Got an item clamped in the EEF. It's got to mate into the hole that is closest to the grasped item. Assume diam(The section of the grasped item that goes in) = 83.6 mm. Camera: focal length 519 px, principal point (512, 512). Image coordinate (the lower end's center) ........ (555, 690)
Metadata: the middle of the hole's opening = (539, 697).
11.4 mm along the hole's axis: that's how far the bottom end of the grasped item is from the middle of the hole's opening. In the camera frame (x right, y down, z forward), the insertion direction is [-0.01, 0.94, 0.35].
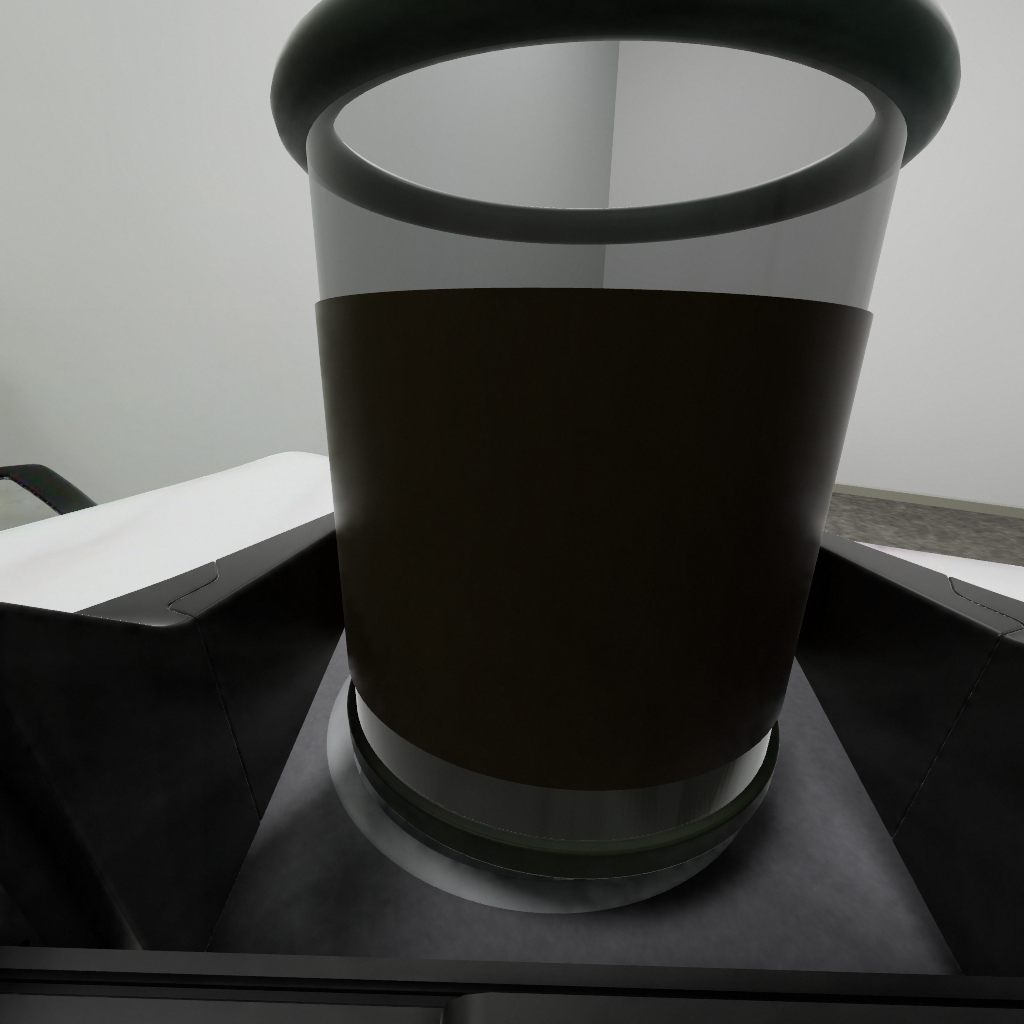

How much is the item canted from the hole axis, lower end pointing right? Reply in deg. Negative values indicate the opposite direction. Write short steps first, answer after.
Lower end at (555, 690)
50 mm back along its center line: (569, 456)
If it were straight, that would be at (567, 460)
The difference has a component of 2.3 px right
At about 5.57 px/mm, that's 2.3 / 5.57 = 0.4 mm
Its upper end leans asin(0.4 / 50) = 0° that way
=> 0

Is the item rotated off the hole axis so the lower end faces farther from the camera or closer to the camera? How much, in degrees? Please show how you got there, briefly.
If it were straight, the item would be seen about 51° from end-on
It's seen about 55° from end-on
Its upper end leans 55 - 51 = 4° farther from the camera, so its lower end points closer to the camera
=> 4 deg closer

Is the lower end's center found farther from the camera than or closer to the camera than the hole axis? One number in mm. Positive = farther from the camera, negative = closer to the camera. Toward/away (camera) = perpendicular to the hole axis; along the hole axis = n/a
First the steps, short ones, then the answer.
Lower end at (555, 690), hole at (539, 697)
Gap along the axis ≈ 11.4 mm
Pushed straight in, it lands at (553, 732)
Its miss has a component of 34.3 px closer to the camera
Scale that way ≈ 3.11 px/mm
Offset = 34.3 / 3.11 = 11.0 mm
=> -11.0

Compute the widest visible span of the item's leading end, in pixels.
427

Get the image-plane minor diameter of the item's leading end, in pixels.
275

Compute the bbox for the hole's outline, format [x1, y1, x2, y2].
[352, 604, 733, 878]

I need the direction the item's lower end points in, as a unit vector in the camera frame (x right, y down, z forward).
[-0.03, 0.96, 0.29]

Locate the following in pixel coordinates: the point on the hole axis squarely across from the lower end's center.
(540, 657)

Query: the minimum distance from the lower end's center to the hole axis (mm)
11.6
